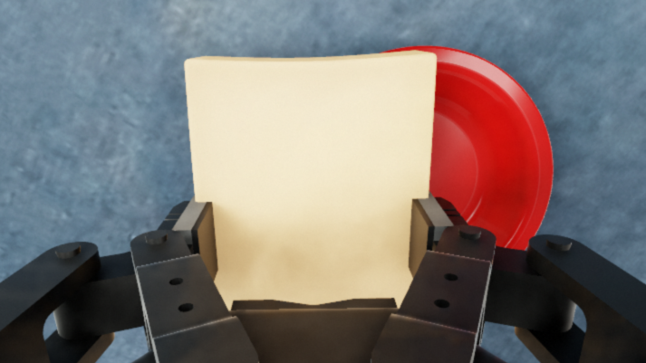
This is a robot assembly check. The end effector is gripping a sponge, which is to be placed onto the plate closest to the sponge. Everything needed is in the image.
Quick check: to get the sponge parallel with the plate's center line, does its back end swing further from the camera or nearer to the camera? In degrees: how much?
Further, 1 deg
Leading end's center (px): [311, 207]
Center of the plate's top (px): [414, 191]
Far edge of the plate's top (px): [448, 304]
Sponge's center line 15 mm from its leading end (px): [312, 224]
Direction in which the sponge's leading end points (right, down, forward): [0.00, -0.32, 0.95]
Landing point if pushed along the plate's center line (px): [311, 203]
